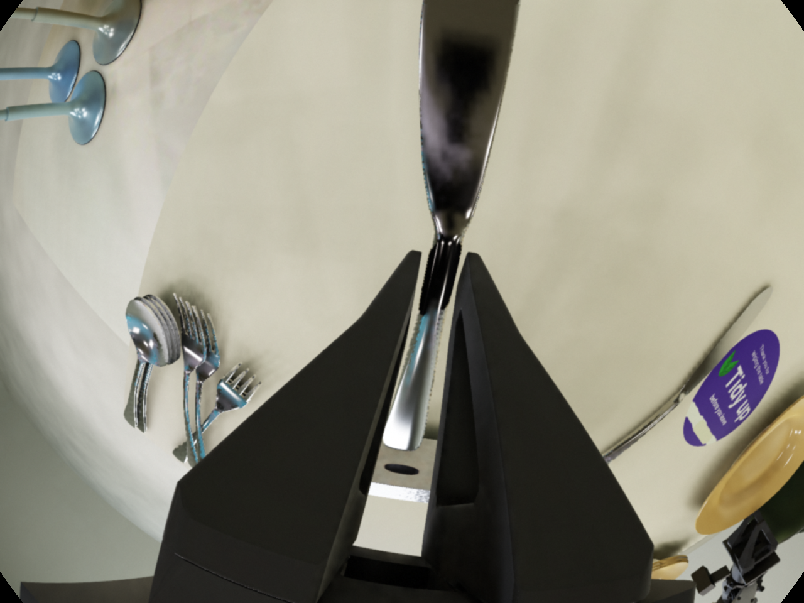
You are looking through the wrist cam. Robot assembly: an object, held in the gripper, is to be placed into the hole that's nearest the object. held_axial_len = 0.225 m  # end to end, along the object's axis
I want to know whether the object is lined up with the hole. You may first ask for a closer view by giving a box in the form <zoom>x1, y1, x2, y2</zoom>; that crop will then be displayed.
<zoom>320, 360, 460, 500</zoom>
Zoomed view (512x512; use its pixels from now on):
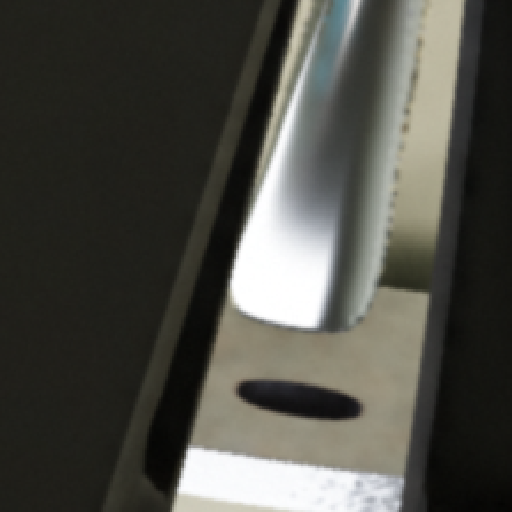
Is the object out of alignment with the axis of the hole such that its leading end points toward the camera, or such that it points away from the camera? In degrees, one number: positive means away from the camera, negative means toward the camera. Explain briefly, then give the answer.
If it were straight, the object would be seen about 26° from end-on
It's seen about 27° from end-on
Its tail end leans 27 - 26 = 1° away from the camera, so its leading end points toward the camera
Answer: -1
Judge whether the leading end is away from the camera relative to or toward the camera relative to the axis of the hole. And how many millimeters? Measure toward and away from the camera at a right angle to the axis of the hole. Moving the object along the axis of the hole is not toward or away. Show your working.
Leading end at [291, 325], hole at [299, 399]
Gap along the axis ≈ 32.1 mm
Pushed straight in, it lands at [269, 410]
Its miss has a component of 17.6 px toward the camera
Scale that way ≈ 5.76 px/mm
Offset = 17.6 / 5.76 = 3.1 mm
Answer: 3.1 mm toward
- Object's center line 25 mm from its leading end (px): [314, 233]
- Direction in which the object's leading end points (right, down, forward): [-0.11, 0.78, 0.62]
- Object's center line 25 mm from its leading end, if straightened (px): [314, 235]
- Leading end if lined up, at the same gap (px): [326, 313]
